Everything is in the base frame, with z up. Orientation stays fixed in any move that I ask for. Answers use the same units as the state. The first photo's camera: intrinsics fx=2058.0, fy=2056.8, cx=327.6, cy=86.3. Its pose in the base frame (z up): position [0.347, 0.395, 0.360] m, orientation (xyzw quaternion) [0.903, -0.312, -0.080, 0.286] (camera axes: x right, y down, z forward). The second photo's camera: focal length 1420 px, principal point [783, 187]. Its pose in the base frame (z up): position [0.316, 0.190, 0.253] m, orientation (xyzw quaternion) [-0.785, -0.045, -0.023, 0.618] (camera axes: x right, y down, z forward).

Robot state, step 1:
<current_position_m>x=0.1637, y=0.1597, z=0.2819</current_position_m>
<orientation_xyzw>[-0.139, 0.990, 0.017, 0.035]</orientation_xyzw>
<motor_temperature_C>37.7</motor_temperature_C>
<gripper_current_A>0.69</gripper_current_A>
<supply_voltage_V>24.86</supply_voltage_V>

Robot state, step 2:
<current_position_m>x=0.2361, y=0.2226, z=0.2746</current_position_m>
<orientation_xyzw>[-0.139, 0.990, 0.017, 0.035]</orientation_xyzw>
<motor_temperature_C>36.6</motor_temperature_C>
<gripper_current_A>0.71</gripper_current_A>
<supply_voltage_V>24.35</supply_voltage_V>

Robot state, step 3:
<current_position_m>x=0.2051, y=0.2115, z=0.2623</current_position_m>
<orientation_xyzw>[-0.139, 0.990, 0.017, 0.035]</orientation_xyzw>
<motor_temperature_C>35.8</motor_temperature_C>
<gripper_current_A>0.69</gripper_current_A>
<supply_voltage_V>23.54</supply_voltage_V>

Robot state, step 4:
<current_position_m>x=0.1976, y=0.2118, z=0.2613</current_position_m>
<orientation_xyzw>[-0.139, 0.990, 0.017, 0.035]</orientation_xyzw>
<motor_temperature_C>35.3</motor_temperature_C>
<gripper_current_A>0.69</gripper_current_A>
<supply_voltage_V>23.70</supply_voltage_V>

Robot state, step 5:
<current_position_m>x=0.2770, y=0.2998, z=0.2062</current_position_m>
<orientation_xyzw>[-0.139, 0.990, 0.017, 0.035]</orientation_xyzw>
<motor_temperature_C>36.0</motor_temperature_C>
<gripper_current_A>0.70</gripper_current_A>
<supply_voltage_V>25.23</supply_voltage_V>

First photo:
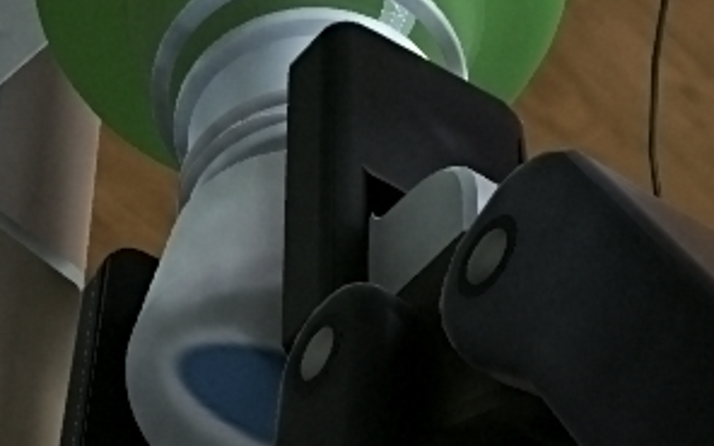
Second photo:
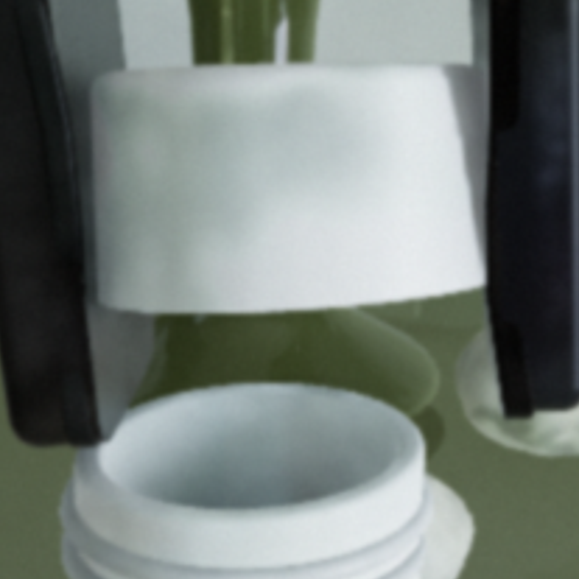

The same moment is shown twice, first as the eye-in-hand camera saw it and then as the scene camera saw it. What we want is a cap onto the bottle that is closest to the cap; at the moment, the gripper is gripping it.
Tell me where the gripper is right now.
x=0.2770, y=0.2998, z=0.2062

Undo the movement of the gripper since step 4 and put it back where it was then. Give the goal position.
x=0.1976, y=0.2118, z=0.2613
